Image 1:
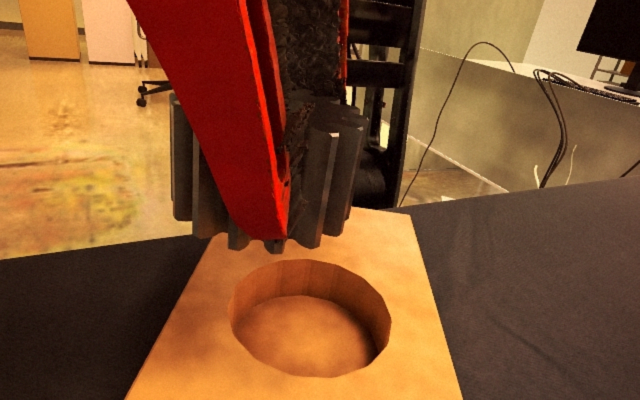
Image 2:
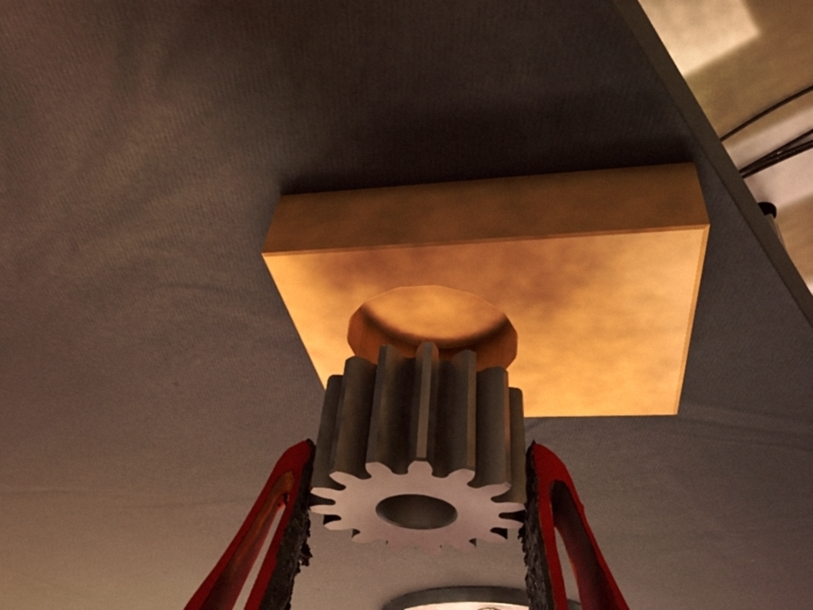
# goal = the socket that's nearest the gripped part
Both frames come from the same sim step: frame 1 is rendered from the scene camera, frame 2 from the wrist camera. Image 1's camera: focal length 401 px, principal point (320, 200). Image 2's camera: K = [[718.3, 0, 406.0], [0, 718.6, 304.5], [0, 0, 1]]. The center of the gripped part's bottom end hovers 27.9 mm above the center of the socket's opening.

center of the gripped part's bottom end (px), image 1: (262, 205)
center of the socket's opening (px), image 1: (311, 308)
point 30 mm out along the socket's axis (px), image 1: (326, 212)
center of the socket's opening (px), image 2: (431, 343)
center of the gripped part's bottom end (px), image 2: (423, 400)
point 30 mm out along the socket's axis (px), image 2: (422, 446)
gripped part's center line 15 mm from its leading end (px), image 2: (419, 464)
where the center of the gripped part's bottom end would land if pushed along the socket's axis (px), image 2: (433, 302)
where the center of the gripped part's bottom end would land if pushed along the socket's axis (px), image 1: (256, 292)
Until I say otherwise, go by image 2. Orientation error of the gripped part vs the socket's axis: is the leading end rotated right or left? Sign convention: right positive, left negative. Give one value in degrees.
-2
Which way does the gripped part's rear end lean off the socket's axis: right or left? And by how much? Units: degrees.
2° right
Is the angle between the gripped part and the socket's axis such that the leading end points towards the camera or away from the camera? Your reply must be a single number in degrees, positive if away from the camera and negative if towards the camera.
0
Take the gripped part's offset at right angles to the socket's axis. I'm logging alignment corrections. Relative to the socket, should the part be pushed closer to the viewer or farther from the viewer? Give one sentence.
It should be pushed farther from the viewer.
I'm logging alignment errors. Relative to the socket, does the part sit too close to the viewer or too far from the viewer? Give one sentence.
It sits too close to the viewer.
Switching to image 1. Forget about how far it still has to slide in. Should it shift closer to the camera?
Yes
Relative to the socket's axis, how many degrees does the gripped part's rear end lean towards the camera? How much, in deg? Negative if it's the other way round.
-1
